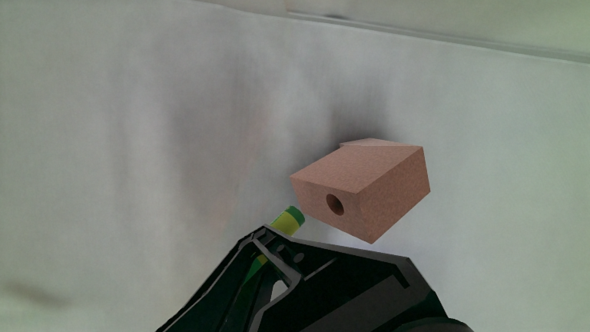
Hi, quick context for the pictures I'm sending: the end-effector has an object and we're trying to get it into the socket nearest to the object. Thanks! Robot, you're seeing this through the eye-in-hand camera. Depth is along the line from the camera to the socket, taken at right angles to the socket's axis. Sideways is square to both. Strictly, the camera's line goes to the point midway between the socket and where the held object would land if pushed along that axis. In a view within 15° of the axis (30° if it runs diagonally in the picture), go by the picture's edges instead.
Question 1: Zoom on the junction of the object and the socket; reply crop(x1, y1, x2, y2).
crop(250, 150, 350, 250)
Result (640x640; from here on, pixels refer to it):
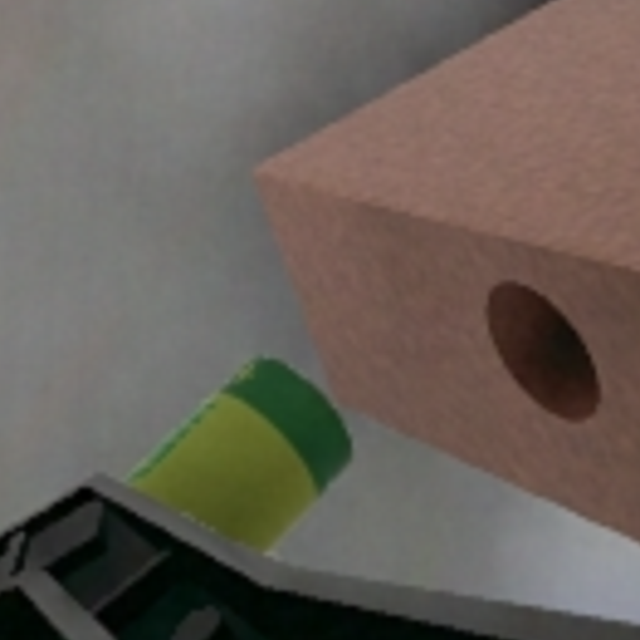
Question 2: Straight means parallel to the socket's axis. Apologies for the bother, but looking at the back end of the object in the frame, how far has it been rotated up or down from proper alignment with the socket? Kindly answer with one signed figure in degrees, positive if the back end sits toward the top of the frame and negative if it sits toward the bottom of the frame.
-11.0°
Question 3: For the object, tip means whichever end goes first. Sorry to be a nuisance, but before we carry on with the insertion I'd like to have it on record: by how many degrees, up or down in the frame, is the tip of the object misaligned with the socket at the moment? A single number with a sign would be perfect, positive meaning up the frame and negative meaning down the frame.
+11.0°
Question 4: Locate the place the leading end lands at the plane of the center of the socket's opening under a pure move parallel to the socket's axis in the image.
[466, 296]
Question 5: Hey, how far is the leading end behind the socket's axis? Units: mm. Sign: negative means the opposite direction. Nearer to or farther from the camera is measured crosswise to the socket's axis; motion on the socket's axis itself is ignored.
5
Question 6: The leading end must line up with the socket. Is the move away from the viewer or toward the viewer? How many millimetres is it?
Toward, 5 mm
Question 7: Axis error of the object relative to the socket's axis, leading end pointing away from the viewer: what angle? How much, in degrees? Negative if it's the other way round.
0.1
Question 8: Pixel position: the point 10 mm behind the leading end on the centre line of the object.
[215, 496]
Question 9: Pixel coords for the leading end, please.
[312, 398]
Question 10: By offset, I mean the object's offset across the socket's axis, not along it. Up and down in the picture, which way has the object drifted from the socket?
Up
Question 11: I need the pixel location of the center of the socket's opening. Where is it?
[540, 352]
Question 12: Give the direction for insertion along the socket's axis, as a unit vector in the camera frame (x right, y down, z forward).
[0.79, -0.42, 0.45]
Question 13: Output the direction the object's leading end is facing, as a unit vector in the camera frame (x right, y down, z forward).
[0.67, -0.57, 0.48]
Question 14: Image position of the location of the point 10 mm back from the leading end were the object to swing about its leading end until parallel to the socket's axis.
[198, 473]
